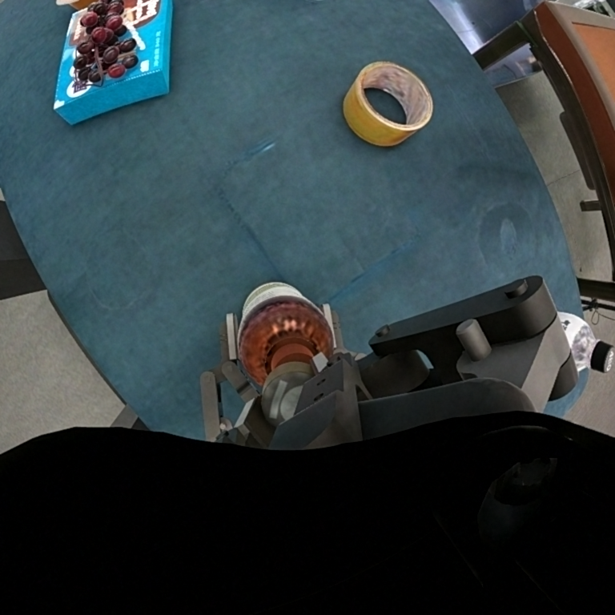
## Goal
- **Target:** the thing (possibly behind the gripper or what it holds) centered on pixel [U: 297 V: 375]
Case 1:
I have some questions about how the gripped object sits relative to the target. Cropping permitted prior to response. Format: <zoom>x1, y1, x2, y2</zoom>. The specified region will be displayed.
<zoom>230, 320, 350, 440</zoom>
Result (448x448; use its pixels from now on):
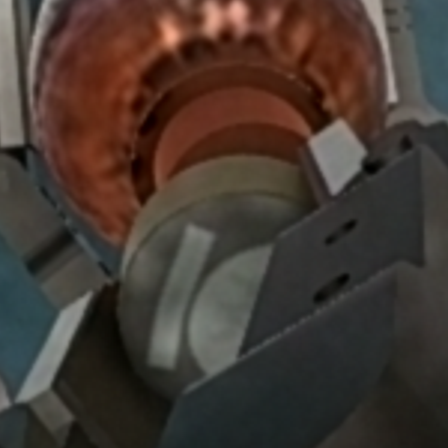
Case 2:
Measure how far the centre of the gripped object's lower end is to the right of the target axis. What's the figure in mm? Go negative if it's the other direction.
-3.5
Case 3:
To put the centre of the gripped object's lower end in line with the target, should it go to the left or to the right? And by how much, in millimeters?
right, 3.5 mm
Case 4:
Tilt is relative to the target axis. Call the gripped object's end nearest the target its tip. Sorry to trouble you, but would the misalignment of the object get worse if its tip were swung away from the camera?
Yes
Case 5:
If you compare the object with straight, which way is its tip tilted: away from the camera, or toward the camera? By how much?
Away from the camera, 11 degrees
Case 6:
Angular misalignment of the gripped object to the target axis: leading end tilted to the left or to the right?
right
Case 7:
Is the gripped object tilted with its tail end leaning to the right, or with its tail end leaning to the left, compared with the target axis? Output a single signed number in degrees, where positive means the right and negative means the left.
-4
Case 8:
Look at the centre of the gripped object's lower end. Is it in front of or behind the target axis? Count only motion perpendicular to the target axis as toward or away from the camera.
behind
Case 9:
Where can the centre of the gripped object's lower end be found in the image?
[245, 272]
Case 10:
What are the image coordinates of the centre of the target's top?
[251, 207]
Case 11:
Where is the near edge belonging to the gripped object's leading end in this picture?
[209, 159]
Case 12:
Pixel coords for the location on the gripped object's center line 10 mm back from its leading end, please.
[246, 297]
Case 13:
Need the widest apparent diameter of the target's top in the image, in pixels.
180 px
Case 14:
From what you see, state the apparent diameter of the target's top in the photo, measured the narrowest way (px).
163 px
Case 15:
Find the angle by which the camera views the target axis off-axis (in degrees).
24°
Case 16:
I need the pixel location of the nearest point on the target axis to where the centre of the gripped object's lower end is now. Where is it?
[267, 253]
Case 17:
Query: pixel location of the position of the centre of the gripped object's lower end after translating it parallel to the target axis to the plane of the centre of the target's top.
[230, 225]
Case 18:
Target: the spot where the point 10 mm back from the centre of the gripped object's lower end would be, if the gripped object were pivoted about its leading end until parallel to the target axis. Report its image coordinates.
[256, 309]
